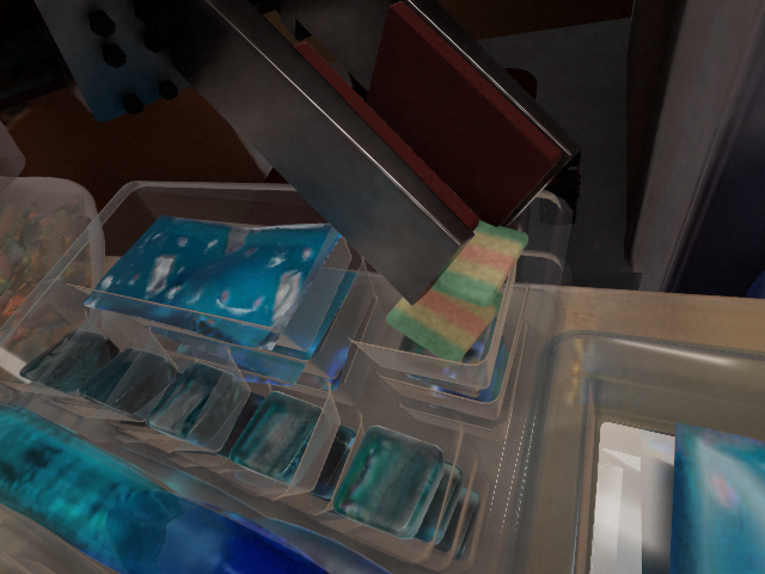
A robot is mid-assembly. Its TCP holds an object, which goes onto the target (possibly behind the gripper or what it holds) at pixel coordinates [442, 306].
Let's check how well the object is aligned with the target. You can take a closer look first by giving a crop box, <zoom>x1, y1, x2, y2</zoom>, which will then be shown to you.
<zoom>320, 80, 650, 410</zoom>
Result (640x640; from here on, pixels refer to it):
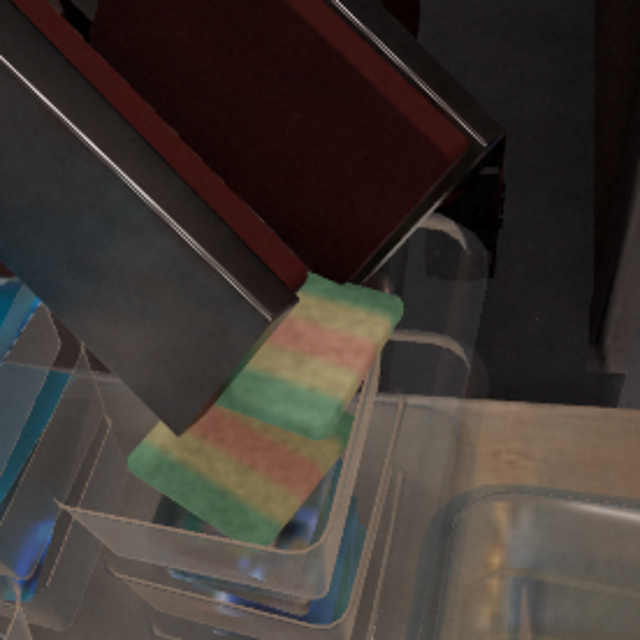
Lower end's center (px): (270, 346)
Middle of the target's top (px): (237, 439)
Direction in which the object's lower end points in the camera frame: [0.13, 0.68, 0.72]
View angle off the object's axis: 46.6°
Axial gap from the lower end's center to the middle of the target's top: 16 mm
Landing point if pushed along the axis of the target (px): (290, 427)

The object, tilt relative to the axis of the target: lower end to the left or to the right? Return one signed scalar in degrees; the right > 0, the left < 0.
-10.1

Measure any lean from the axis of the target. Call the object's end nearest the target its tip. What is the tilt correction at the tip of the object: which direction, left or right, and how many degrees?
Right, 10.1°

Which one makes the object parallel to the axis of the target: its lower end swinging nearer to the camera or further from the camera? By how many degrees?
6.3° further

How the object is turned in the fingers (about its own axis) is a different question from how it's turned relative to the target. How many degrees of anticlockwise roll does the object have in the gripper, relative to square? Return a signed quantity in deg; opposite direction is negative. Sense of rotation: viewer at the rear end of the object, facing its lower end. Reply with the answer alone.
13.4

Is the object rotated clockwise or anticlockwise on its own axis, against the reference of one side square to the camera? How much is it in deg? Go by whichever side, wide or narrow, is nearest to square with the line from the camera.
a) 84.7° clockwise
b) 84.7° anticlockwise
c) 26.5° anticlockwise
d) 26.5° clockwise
d

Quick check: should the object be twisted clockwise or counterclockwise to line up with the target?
clockwise
